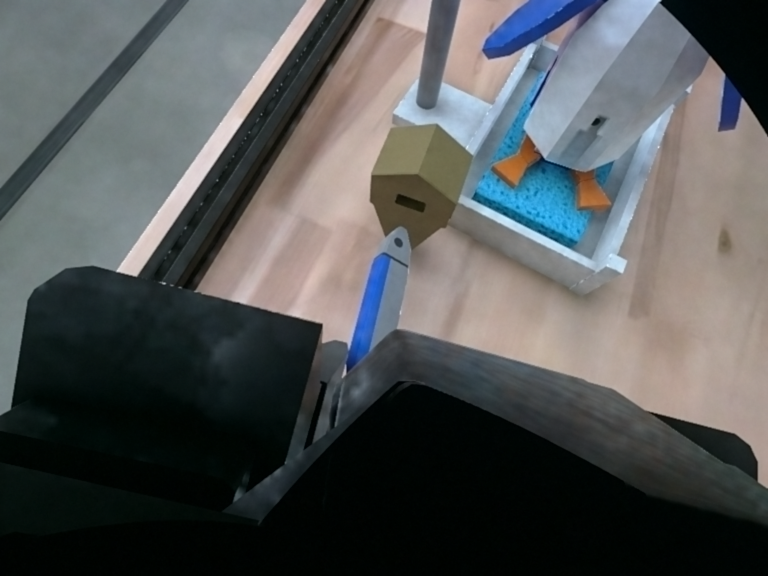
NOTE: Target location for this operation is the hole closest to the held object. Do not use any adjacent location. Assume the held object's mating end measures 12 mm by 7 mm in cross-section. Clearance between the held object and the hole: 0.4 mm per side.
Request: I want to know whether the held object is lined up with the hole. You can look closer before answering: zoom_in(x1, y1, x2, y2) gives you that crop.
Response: zoom_in(290, 130, 480, 320)
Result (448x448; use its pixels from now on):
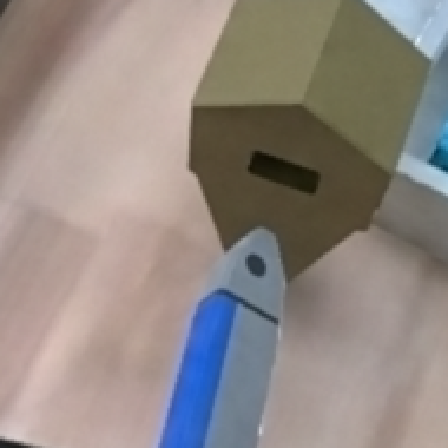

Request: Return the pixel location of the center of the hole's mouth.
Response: (283, 172)

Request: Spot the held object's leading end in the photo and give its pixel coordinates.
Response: (257, 238)

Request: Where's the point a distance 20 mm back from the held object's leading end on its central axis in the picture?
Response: (233, 341)

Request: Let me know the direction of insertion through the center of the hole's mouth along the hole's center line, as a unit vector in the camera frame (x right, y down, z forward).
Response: [0.33, -0.89, 0.31]

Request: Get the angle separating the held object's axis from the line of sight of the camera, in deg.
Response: 51

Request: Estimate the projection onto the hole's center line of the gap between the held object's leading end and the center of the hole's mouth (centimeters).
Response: 1.63

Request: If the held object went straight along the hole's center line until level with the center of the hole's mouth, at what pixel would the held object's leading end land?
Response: (289, 155)

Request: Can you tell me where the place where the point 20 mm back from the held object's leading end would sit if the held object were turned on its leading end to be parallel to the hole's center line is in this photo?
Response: (215, 348)

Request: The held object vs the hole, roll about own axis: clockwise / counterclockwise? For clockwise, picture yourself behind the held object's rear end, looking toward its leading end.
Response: clockwise

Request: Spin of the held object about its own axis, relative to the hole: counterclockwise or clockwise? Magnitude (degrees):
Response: 27 degrees clockwise

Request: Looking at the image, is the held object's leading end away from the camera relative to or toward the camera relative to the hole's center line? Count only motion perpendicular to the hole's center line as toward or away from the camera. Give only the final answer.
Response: toward

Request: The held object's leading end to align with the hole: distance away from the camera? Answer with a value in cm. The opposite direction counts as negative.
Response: +0.57

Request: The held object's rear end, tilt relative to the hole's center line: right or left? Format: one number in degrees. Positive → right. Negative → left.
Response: +6

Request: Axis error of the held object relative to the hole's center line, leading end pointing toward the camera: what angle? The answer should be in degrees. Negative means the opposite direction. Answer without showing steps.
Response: -12

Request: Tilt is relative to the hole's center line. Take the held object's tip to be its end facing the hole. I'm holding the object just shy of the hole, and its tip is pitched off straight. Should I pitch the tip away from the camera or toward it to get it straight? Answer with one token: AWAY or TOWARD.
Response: TOWARD

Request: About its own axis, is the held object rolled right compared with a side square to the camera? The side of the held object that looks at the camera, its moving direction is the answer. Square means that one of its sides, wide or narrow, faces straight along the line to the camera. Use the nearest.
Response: yes

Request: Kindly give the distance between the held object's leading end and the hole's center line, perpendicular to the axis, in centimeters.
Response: 0.57
